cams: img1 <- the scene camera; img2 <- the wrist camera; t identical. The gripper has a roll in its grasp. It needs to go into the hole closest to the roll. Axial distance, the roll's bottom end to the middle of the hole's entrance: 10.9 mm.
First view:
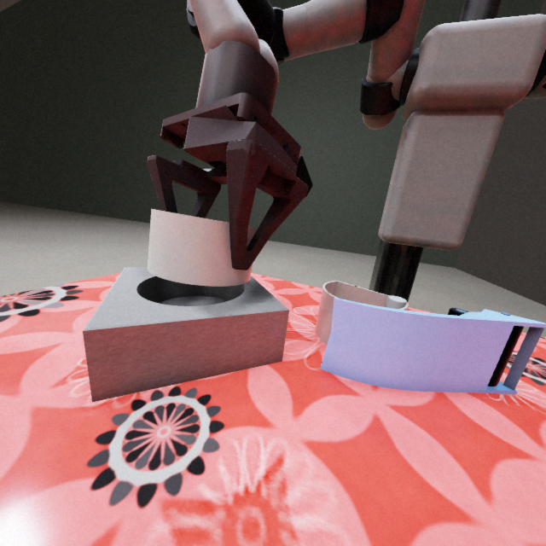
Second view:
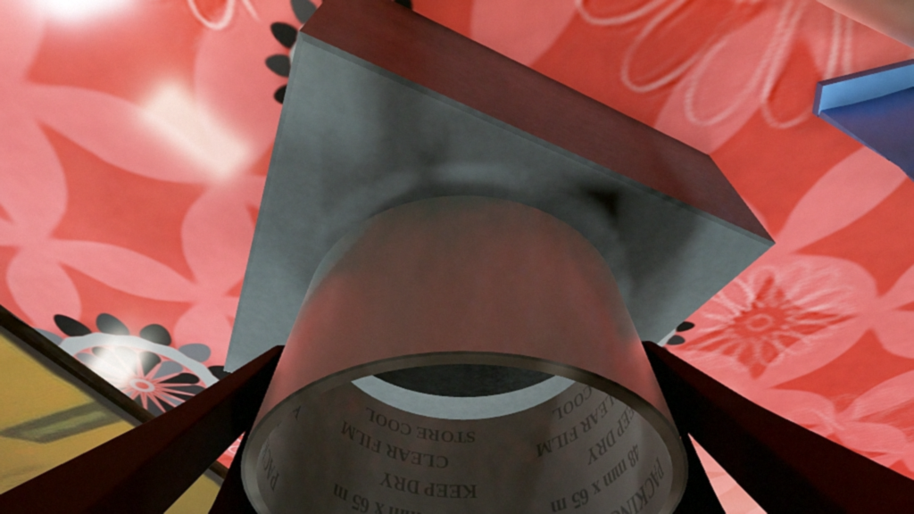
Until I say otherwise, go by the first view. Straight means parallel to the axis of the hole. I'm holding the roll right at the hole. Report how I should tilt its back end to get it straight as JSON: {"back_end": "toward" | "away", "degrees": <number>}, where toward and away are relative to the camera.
{"back_end": "toward", "degrees": 3}
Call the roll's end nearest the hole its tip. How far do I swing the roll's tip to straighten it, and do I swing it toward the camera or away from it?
3°, away from the camera
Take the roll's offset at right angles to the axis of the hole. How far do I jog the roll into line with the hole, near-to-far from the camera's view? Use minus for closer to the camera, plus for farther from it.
-3.7 mm
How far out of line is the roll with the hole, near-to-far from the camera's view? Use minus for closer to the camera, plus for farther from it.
+3.7 mm
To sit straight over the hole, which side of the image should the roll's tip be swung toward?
Right
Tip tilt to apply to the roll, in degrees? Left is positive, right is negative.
-5°
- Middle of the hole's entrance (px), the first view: (195, 285)
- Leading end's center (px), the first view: (202, 271)
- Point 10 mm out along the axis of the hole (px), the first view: (195, 274)
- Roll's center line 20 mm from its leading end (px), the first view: (205, 248)
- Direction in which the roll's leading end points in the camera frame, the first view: [-0.17, 0.97, 0.19]
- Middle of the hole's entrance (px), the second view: (463, 318)
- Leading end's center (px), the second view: (462, 331)
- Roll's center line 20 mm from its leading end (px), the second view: (463, 393)
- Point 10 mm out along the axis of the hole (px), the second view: (463, 345)
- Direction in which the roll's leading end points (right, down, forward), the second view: [0.01, -0.59, 0.81]
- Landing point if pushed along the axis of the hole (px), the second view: (462, 301)
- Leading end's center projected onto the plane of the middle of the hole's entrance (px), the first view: (202, 283)
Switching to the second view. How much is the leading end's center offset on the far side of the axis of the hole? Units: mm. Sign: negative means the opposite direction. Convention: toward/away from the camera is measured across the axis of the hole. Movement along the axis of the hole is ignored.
-7.0
